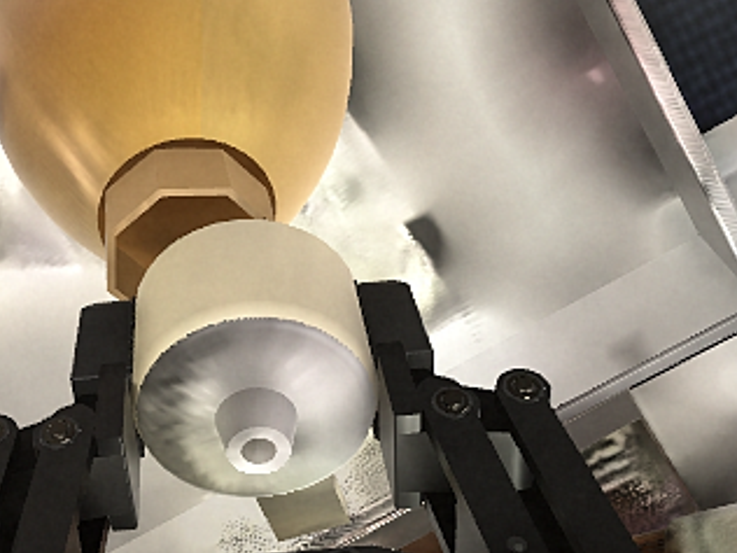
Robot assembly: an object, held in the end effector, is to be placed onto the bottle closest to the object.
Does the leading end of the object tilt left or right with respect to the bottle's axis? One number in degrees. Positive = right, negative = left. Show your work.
Leading end at [246, 308]
30 mm back along its center line: [257, 445]
If it were straight, that would be at [275, 445]
The difference has a component of 18.0 px left
At about 7.14 px/mm, that's 18.0 / 7.14 = 2.5 mm
Its rear end leans asin(2.5 / 30) = 5° that way, so its leading end points right
Answer: 5
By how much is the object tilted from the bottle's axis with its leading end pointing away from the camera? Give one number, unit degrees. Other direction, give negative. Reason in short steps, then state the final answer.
If it were straight, the object would be seen about 40° from end-on
It's seen about 39° from end-on
Its rear end leans 40 - 39 = 1° closer to the camera, so its leading end points farther from the camera
Answer: 1
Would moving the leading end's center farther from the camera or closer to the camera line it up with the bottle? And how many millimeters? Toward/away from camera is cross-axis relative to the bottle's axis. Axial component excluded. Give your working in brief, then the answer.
Leading end at [246, 308], bottle at [192, 260]
Gap along the axis ≈ 10.5 mm
Pushed straight on, it lands at [238, 269]
Its miss has a component of 17.0 px farther from the camera
Scale that way ≈ 4.67 px/mm
Offset = 17.0 / 4.67 = 3.6 mm
Answer: 3.6 mm closer
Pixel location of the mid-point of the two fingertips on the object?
[246, 321]
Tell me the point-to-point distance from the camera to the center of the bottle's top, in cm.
18.7 cm
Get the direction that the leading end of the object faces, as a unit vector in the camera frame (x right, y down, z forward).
[-0.01, -0.43, 0.90]
